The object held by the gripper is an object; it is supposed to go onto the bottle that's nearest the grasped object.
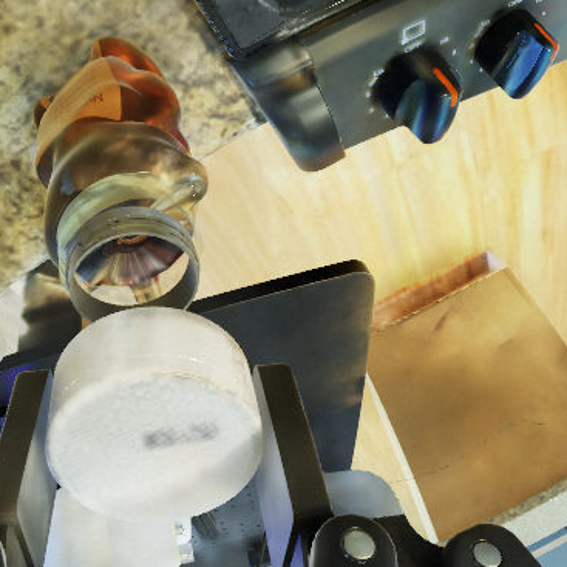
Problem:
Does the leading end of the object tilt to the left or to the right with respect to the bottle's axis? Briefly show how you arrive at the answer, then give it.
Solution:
Leading end at (152, 392)
10 mm back along its center line: (153, 425)
If it were straight, that would be at (158, 432)
The difference has a component of 3.7 px to the left
At about 5.19 px/mm, that's 3.7 / 5.19 = 0.7 mm
Its tail end leans asin(0.7 / 10) = 4° that way, so its leading end points to the right
Answer: Right
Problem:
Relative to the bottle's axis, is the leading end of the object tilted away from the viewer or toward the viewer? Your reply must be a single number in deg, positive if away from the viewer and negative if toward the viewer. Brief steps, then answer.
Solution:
Leading end at (152, 392)
10 mm back along its center line: (153, 425)
If it were straight, that would be at (158, 432)
The difference has a component of 6.5 px toward the viewer
At about 2.84 px/mm, that's 6.5 / 2.84 = 2.3 mm
Its tail end leans asin(2.3 / 10) = 13° that way, so its leading end points away from the viewer
Answer: 13
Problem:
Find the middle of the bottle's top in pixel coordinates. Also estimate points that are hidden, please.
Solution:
(134, 286)
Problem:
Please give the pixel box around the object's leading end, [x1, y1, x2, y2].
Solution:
[53, 305, 249, 460]
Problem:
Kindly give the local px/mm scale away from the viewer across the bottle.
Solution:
3.0
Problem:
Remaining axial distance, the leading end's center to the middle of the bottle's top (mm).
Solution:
33.5 mm
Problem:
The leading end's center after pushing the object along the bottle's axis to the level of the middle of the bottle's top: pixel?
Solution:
(135, 287)
